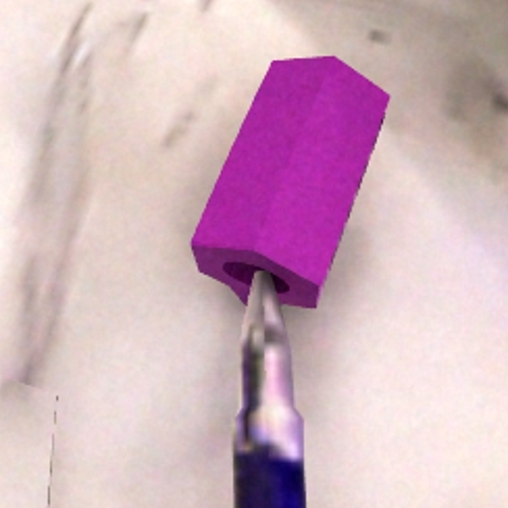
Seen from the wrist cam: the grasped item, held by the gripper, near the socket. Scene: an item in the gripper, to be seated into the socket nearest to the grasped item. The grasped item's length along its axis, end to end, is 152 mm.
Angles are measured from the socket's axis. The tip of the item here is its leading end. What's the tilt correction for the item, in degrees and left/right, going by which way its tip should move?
21° right
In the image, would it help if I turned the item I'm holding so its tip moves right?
Yes
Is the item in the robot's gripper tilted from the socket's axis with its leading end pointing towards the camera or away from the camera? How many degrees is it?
4° away
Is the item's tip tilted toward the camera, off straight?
No.
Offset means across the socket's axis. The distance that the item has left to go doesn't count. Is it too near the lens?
Yes
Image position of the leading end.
[262, 273]
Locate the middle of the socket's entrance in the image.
[255, 278]
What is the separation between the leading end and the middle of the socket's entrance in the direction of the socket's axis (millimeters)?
0.8
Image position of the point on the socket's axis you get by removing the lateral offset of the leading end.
[254, 281]
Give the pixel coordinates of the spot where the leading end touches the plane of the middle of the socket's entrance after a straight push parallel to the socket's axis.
[263, 269]
